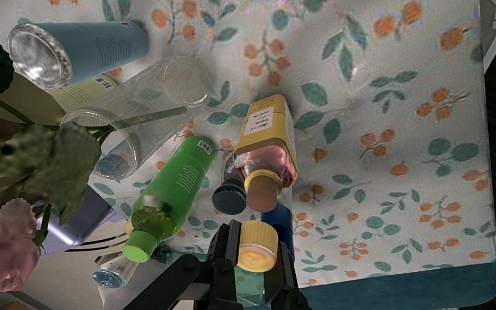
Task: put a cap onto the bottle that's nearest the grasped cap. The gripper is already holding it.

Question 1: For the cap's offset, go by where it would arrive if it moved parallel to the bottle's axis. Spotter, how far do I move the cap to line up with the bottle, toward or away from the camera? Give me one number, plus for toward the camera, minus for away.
+3.3 mm

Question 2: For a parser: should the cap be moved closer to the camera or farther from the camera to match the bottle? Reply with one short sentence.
It should be moved closer to the camera.

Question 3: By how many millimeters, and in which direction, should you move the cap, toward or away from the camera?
3.3 mm toward the camera
